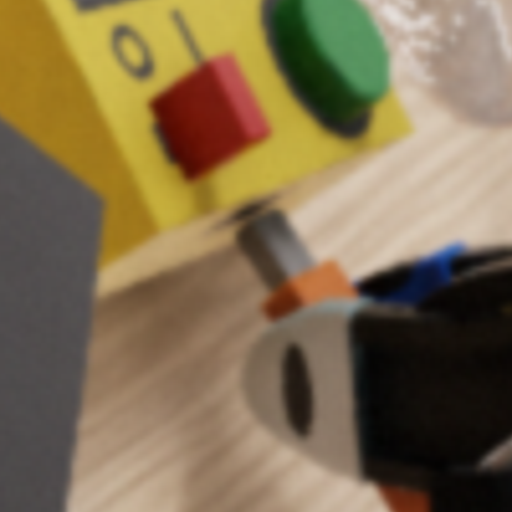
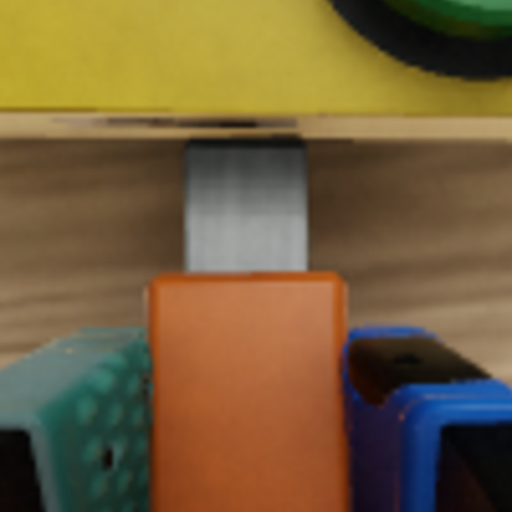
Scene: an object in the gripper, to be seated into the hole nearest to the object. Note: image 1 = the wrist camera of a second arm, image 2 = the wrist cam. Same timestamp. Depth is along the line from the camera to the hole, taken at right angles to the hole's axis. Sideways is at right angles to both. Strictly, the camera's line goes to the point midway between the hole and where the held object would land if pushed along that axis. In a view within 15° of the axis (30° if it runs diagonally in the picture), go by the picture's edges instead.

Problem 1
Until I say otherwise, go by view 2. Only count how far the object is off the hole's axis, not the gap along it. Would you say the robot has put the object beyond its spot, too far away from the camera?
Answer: Yes
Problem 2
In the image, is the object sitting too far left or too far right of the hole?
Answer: Right
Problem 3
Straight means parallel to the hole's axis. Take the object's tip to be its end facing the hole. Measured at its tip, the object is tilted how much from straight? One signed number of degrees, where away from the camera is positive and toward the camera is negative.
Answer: +9.9°
